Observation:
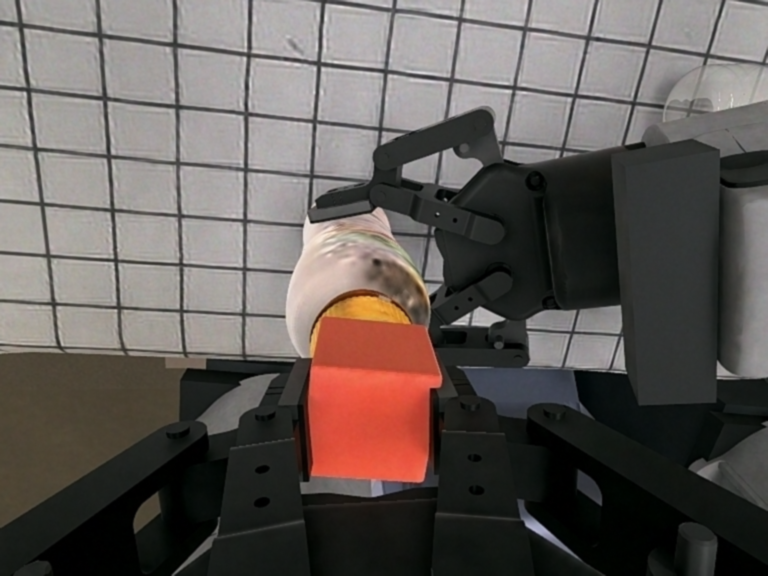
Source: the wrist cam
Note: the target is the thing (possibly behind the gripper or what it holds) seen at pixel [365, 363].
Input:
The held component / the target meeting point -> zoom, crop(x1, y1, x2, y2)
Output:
crop(250, 280, 480, 510)
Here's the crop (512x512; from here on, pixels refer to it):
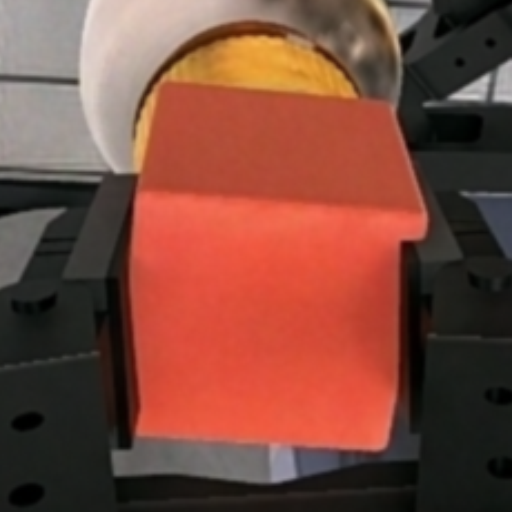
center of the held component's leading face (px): (264, 193)
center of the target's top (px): (258, 185)
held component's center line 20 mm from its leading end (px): (266, 264)
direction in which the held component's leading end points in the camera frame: [-0.05, -0.33, 0.94]
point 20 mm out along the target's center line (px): (267, 256)
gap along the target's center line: 2.3 mm
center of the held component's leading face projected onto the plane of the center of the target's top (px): (263, 185)
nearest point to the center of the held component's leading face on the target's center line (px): (259, 192)
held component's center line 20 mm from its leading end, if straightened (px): (274, 265)
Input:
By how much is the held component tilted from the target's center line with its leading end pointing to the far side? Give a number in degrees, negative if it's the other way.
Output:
1
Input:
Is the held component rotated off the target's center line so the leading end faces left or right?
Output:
right
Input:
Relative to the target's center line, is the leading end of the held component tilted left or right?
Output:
right
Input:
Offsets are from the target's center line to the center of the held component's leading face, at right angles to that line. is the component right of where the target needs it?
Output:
yes
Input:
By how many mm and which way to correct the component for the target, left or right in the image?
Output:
0.8 mm left
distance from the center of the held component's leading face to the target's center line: 0.8 mm
